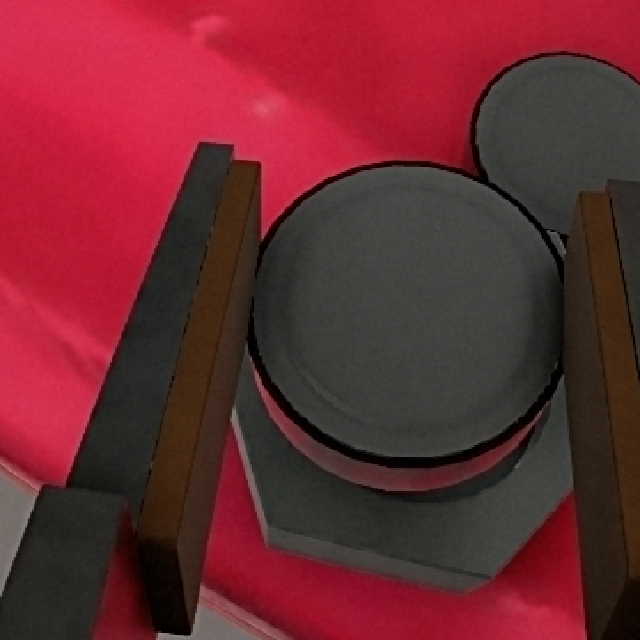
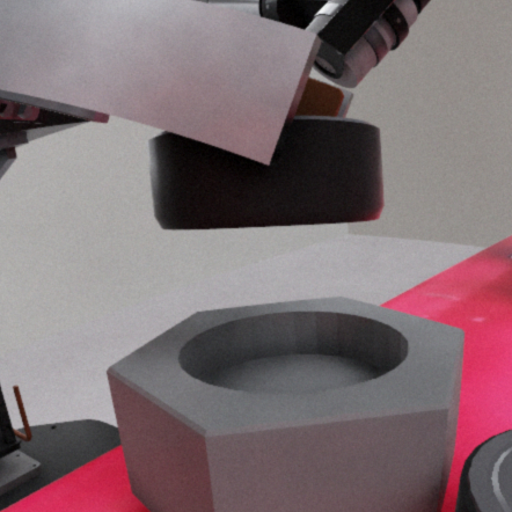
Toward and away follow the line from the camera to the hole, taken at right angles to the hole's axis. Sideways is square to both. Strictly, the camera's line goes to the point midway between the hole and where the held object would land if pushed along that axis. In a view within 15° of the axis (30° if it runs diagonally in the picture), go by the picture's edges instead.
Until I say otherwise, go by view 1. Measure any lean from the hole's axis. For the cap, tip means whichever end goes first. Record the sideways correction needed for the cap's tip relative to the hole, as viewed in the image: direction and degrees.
Left, 4°
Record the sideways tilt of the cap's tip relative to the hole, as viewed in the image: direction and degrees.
Right, 4°
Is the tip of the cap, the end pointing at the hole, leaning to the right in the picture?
Yes
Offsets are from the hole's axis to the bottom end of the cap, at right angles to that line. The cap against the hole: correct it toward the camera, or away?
away
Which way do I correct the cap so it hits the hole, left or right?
right
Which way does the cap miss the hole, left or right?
left
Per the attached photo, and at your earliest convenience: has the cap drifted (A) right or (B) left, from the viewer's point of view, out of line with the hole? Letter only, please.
B
